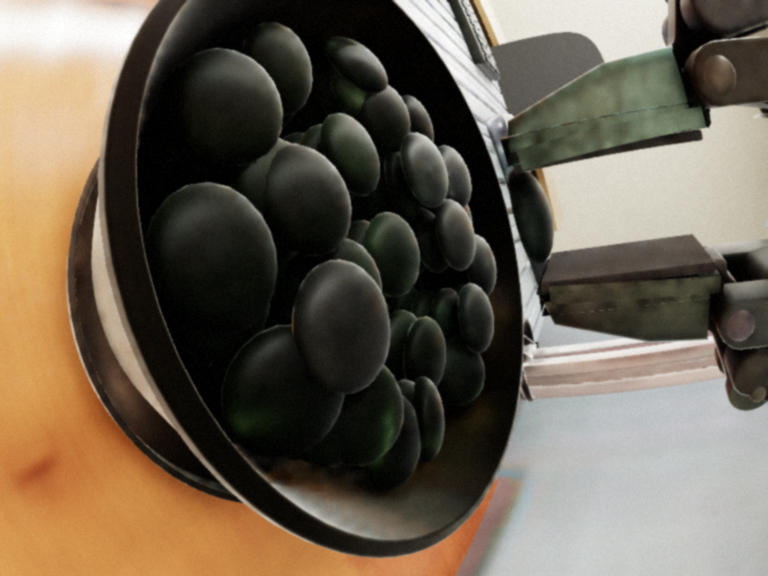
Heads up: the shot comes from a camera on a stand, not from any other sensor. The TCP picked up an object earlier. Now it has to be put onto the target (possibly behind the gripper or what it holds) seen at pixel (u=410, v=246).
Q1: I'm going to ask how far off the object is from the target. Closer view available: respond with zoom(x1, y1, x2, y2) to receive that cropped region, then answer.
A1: zoom(370, 100, 600, 330)
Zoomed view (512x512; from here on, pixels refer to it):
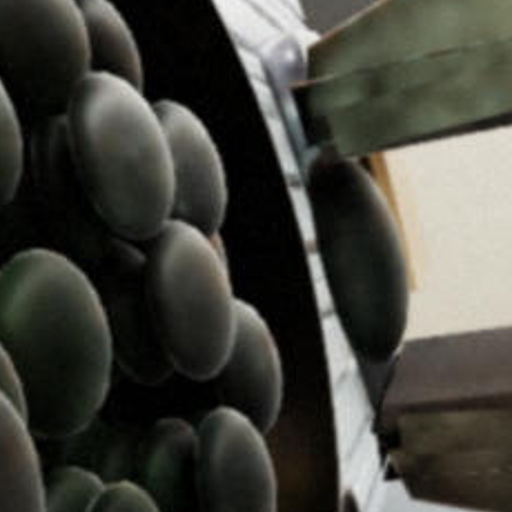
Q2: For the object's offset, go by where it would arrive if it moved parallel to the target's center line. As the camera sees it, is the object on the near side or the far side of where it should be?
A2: the far side
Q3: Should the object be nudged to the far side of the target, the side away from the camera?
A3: No
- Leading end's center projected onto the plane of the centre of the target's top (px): (94, 318)
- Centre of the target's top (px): (89, 326)
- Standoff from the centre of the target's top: 27 mm
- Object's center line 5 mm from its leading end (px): (385, 249)
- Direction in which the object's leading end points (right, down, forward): [-0.83, 0.17, 0.54]
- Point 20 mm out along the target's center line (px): (265, 284)
